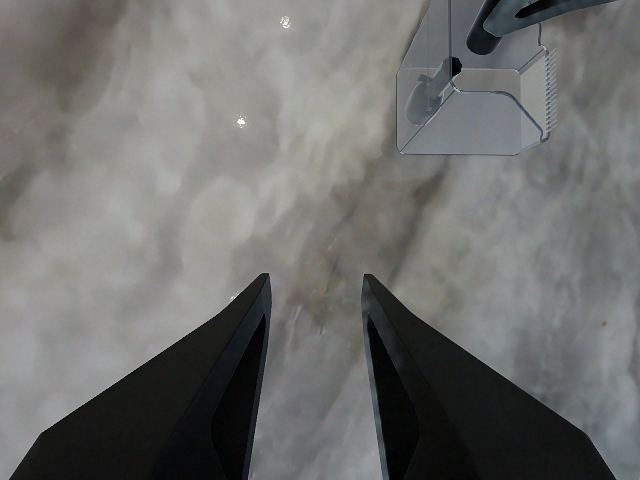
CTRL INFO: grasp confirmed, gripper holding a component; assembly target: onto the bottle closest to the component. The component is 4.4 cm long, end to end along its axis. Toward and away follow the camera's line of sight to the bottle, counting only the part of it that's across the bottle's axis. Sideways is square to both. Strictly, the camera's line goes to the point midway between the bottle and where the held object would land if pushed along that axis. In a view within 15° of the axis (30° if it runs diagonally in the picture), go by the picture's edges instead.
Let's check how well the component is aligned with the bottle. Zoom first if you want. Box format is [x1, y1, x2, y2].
[430, 0, 530, 100]
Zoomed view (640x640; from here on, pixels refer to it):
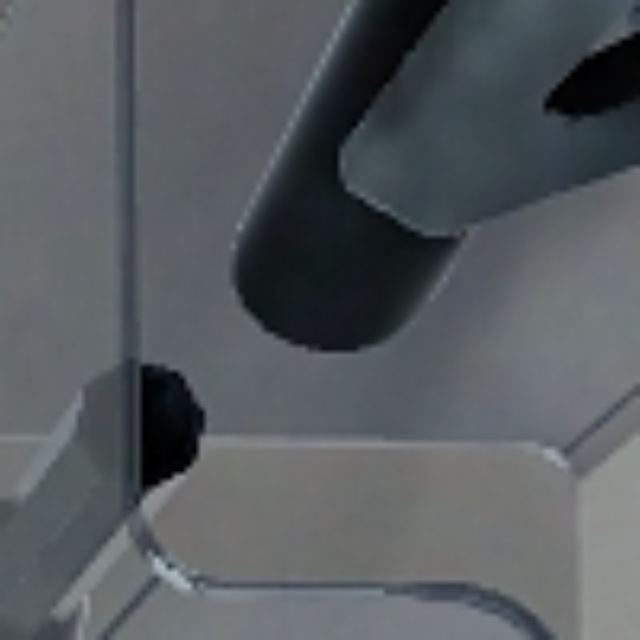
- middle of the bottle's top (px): x=140, y=424
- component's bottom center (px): x=333, y=265
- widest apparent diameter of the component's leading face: 209 px
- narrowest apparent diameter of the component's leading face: 173 px
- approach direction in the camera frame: [-0.02, 0.03, 1.00]
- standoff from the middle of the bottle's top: 32.2 mm
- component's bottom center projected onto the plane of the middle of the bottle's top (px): x=186, y=447
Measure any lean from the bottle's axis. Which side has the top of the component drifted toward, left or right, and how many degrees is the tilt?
Left, 10°
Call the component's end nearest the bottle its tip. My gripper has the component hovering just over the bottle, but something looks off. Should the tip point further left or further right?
Further left.
